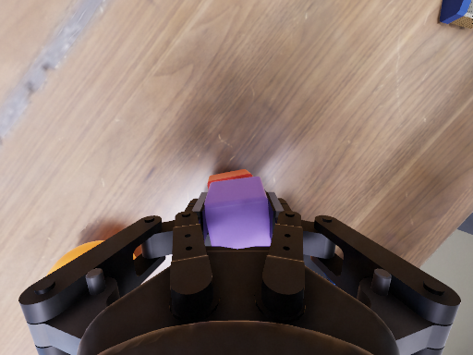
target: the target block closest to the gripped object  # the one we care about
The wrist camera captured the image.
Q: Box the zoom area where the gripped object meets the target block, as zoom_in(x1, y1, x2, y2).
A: zoom_in(180, 150, 280, 250)
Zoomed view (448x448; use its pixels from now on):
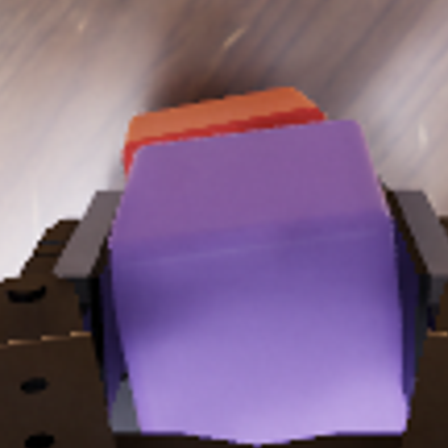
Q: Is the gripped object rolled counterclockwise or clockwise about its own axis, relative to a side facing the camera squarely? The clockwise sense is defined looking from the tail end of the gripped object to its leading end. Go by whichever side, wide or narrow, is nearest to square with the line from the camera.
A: counterclockwise
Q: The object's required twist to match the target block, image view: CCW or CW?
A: CCW
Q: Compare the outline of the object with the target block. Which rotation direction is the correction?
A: Counterclockwise
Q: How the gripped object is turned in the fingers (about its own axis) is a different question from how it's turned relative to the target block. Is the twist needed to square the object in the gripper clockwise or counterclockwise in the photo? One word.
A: clockwise
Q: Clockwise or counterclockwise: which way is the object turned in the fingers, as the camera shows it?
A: counterclockwise
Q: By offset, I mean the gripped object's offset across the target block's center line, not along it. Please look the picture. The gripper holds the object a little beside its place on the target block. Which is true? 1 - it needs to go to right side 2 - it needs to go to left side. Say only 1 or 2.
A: 2
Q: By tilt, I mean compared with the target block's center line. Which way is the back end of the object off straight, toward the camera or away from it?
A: Away from the camera, by 10°.
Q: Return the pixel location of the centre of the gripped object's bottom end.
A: (261, 229)
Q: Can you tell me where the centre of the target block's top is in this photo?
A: (241, 225)
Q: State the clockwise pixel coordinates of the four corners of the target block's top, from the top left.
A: (120, 147), (321, 107), (356, 298), (162, 340)
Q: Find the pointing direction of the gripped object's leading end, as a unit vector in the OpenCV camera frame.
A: [0.00, -0.35, 0.94]
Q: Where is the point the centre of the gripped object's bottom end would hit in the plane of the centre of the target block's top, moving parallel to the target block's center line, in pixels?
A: (256, 214)
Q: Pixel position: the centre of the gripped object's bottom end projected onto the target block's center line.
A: (245, 240)
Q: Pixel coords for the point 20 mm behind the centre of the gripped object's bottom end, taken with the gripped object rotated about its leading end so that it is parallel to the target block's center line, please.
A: (273, 260)
